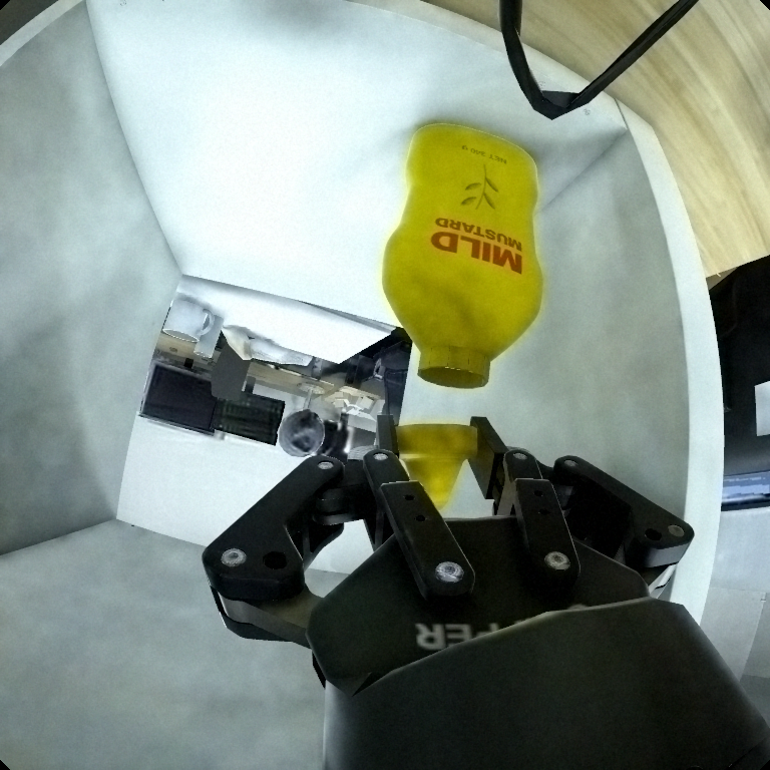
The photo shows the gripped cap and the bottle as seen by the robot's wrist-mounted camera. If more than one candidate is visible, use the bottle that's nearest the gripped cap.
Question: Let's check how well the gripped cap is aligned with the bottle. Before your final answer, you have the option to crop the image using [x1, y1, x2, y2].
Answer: [340, 290, 570, 520]
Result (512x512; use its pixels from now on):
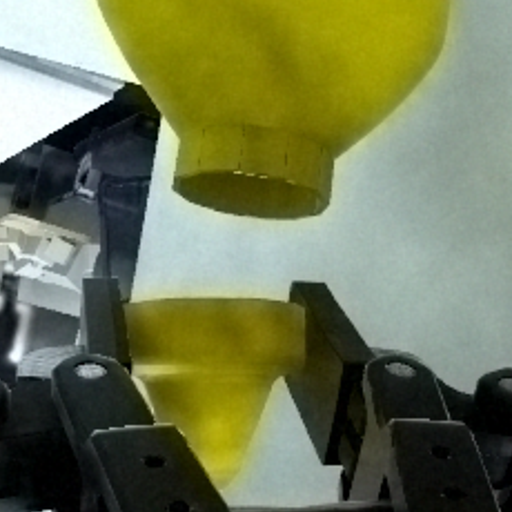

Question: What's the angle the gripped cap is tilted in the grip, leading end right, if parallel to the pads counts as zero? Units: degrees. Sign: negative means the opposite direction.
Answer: 0

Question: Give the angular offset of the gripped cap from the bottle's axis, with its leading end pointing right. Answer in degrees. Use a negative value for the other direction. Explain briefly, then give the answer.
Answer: Leading end at (208, 311)
30 mm back along its center line: (207, 463)
If it were straight, that would be at (183, 461)
The difference has a component of 23.6 px right
At about 5.14 px/mm, that's 23.6 / 5.14 = 4.6 mm
Its back end leans asin(4.6 / 30) = 9° that way, so its leading end points left
=> -9
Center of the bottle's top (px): (249, 197)
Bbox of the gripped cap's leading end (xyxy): [112, 296, 305, 323]
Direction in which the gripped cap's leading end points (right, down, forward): [0.02, -0.97, 0.26]
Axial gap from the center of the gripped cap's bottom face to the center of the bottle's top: 23.9 mm
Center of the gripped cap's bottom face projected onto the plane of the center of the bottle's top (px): (225, 196)
